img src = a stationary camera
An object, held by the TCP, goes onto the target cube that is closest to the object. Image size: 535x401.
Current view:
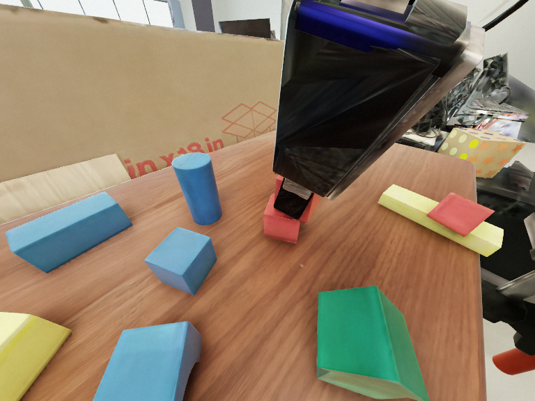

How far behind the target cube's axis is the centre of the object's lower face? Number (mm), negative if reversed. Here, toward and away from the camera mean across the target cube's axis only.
-0.1
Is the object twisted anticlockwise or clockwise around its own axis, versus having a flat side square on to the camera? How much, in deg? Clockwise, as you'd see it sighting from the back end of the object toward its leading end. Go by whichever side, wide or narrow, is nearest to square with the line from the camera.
17° clockwise
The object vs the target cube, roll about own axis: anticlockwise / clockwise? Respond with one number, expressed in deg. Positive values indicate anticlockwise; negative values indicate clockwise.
-18
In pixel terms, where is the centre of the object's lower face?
(296, 206)
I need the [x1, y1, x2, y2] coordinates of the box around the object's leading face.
[273, 192, 318, 224]
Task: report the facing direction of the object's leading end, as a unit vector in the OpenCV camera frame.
[-0.05, 0.77, 0.64]
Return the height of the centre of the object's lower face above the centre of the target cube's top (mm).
0.7
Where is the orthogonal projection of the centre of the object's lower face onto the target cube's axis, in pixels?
(284, 205)
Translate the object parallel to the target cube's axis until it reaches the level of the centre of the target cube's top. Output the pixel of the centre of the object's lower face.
(296, 207)
